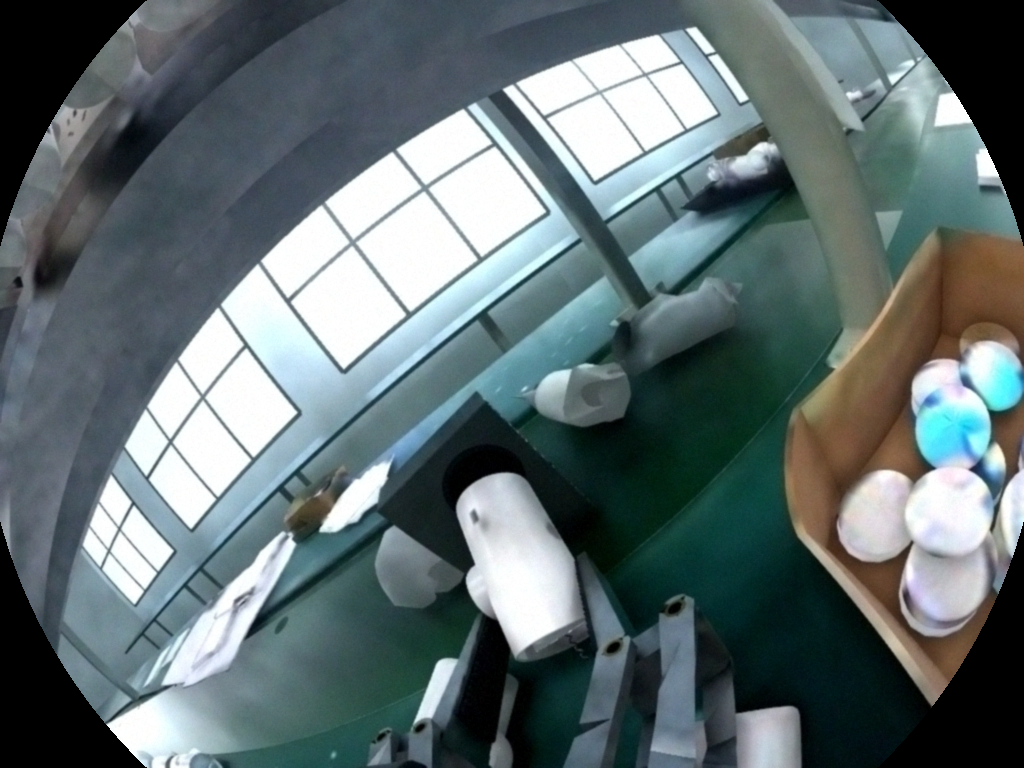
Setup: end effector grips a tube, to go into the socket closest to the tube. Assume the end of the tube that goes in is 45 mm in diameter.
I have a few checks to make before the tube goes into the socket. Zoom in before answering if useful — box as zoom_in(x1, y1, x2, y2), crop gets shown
zoom_in(360, 400, 660, 700)
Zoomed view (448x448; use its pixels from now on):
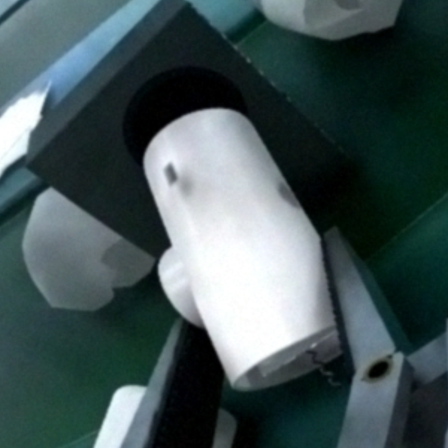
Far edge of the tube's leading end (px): (210, 175)
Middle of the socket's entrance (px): (186, 126)
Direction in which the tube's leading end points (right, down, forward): [-0.37, -0.50, 0.79]
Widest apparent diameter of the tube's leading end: 112 px
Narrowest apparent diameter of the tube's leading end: 68 px

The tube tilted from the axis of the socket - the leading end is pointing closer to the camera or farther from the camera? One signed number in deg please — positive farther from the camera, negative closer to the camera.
-22.1

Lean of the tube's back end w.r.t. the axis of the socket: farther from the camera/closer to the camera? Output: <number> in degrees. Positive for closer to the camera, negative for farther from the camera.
-22.1
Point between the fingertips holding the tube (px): (271, 300)
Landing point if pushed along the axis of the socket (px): (188, 126)

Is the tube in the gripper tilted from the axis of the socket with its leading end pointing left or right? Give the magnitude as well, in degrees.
Left, 0.7 degrees
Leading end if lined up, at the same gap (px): (195, 146)

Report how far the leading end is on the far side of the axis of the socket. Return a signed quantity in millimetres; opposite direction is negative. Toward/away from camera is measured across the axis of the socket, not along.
0.6

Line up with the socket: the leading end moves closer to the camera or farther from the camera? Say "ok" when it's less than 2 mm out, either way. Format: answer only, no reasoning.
ok
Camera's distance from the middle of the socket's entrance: 23.0 cm
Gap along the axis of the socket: 18.6 mm
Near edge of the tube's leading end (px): (183, 112)
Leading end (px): (197, 147)
